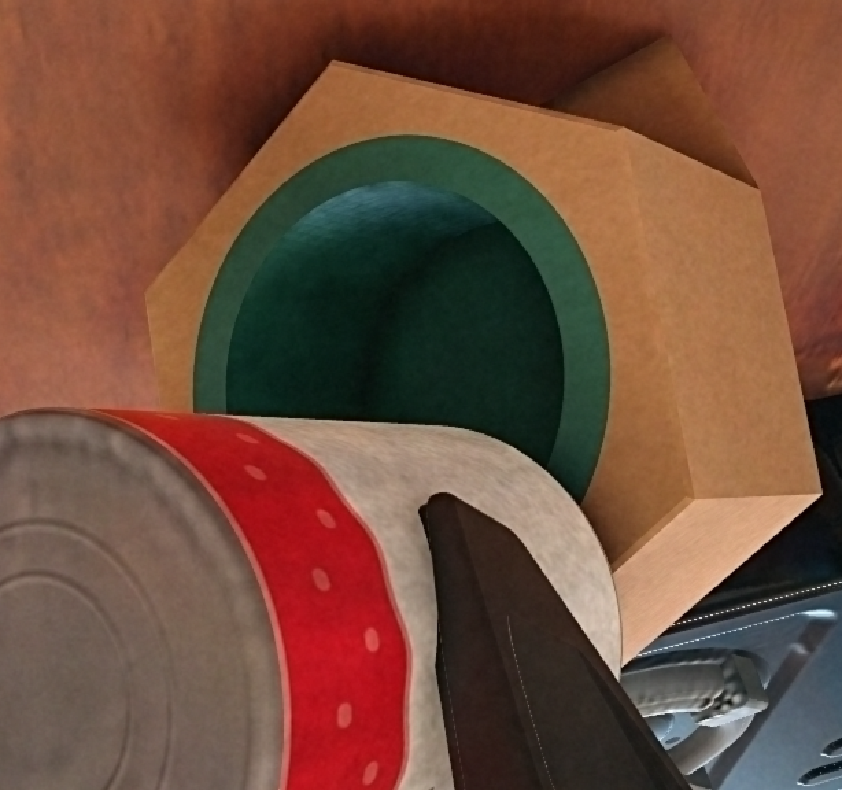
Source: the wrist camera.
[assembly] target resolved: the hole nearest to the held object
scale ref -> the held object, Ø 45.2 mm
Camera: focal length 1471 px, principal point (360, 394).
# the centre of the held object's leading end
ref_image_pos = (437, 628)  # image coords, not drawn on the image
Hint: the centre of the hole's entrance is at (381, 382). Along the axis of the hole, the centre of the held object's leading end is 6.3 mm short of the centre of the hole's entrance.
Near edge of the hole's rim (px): (564, 366)
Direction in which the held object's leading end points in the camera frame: [0.55, 0.04, 0.83]
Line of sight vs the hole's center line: 34°
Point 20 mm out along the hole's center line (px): (281, 373)
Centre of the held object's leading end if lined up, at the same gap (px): (352, 379)
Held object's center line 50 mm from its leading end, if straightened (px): (127, 681)
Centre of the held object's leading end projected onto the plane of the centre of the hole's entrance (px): (466, 623)

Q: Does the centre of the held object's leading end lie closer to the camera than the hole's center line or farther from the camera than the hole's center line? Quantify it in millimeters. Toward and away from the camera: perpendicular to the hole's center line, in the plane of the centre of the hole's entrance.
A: Closer, 10.6 mm

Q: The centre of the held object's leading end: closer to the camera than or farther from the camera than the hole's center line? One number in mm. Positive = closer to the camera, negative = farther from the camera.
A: 10.6

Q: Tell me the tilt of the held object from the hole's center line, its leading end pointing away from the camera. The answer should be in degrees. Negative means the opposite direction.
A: 1
